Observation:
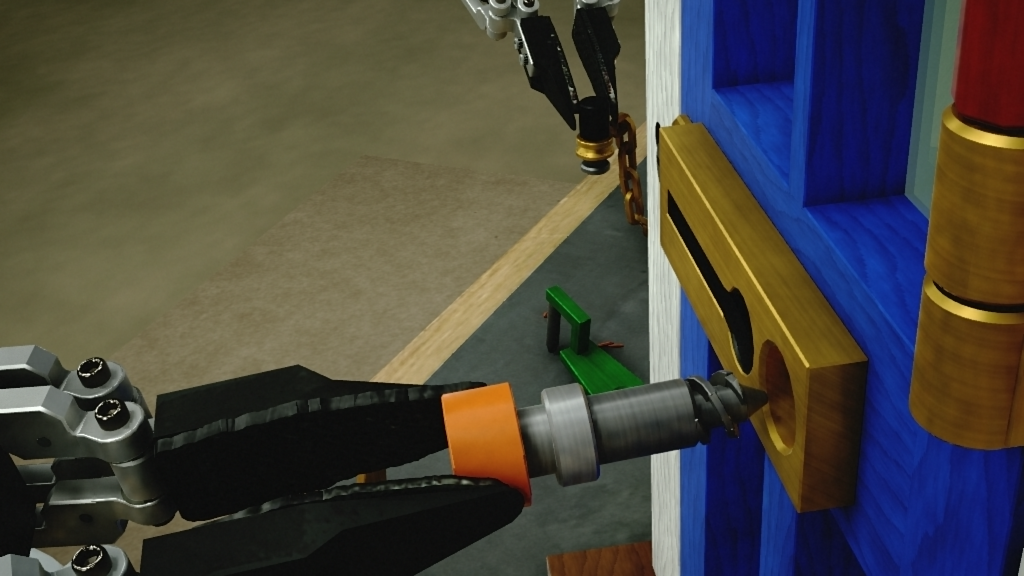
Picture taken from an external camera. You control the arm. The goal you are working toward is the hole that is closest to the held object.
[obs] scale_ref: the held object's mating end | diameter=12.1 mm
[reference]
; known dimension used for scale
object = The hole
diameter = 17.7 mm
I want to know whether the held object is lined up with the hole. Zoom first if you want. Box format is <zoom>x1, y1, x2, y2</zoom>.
<zoom>590, 220, 940, 570</zoom>
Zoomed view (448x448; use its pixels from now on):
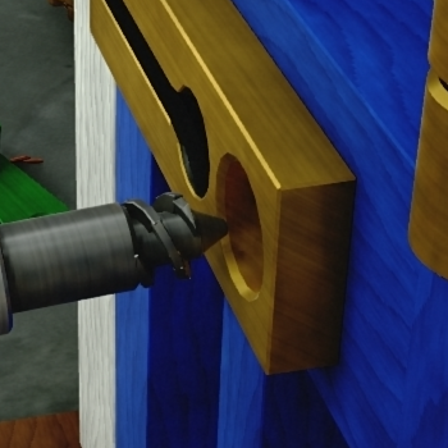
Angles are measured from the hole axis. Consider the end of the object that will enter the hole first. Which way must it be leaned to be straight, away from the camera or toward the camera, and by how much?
Away from the camera, 2°
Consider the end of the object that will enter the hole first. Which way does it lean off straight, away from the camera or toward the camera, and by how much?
Toward the camera, 2°
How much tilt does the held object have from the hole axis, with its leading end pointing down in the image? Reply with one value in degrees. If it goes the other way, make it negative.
-3
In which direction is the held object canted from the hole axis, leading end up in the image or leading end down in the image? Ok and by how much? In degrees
3° up
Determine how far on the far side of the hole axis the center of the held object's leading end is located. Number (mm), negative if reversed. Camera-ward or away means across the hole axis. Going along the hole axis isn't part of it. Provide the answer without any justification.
4
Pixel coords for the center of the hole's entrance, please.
(241, 226)
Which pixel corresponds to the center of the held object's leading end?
(226, 226)
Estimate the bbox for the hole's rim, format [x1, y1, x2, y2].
[220, 160, 264, 293]
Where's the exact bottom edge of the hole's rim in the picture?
(252, 294)
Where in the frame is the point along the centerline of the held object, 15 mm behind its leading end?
(118, 247)
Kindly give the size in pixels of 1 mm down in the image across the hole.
7.6
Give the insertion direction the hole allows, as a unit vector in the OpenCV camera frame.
[0.99, -0.13, 0.08]
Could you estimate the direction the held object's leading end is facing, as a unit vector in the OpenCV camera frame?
[0.98, -0.18, 0.05]
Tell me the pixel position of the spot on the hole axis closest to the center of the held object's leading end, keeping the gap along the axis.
(234, 227)
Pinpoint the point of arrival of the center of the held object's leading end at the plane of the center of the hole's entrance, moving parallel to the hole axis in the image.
(232, 225)
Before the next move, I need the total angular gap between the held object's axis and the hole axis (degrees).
4
